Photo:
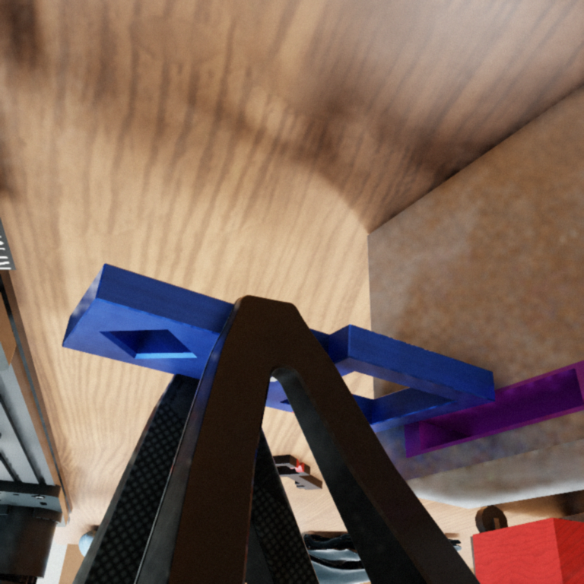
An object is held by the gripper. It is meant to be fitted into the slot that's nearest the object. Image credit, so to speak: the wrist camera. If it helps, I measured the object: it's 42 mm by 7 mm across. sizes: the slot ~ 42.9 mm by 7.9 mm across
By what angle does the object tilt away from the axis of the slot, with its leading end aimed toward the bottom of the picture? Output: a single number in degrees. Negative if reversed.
-2
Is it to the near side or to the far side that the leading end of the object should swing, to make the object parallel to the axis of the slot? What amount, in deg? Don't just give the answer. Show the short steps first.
Leading end at (428, 405)
50 mm back along its center line: (252, 356)
If it were straight, that would be at (262, 349)
The difference has a component of 7.4 px to the far side
At about 2.23 px/mm, that's 7.4 / 2.23 = 3.3 mm
Its back end leans asin(3.3 / 50) = 4° that way, so its leading end points to the near side
Answer: Far side, 4 degrees
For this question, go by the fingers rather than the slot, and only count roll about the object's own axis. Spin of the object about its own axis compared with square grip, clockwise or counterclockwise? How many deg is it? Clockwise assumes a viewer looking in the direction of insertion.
Clockwise, 6 degrees
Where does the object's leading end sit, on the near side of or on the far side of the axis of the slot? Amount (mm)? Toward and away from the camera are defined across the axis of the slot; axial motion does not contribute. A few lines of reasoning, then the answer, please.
Leading end at (428, 405), slot at (490, 413)
Gap along the axis ≈ 1.7 mm
Pushed straight in, it lands at (433, 406)
Its miss has a component of 56.4 px to the far side
Scale that way ≈ 3.3 px/mm
Offset = 56.4 / 3.3 = 17.1 mm
Answer: Far side, 17.1 mm
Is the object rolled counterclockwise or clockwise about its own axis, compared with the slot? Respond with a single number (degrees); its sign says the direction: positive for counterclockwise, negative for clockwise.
-5
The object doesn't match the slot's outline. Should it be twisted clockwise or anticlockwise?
anticlockwise
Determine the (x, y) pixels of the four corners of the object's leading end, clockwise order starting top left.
(375, 407), (493, 371), (496, 401), (375, 432)
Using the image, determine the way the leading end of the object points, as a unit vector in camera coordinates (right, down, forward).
[0.85, 0.30, 0.43]
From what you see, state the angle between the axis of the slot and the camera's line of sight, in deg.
39 degrees
